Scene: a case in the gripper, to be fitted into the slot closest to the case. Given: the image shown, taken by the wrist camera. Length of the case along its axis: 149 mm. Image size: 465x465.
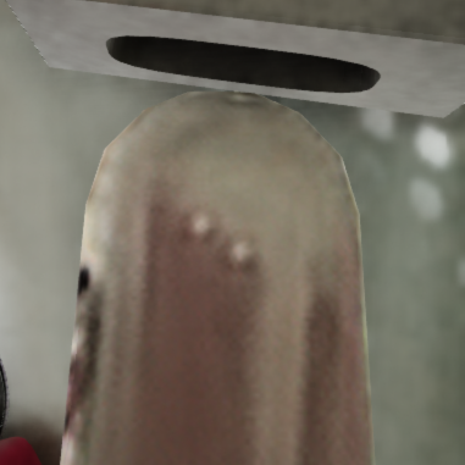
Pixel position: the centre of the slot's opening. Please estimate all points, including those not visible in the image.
(238, 65)
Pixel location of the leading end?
(222, 96)
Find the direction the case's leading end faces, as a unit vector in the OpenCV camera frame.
[0.06, -0.94, 0.34]
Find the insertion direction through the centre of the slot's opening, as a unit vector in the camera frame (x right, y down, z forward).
[0.16, -0.97, 0.19]
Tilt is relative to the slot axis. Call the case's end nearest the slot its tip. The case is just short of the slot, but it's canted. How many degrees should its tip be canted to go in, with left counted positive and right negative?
-6°
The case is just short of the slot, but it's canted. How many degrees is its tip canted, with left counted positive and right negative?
+6°
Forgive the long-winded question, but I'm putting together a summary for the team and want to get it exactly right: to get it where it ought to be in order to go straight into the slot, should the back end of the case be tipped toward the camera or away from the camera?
Away
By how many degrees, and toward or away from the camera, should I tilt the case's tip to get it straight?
9 degrees, toward the camera.
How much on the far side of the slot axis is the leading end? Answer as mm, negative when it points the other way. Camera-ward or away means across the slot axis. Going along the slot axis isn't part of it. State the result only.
-0.8
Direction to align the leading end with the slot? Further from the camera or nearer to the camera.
further
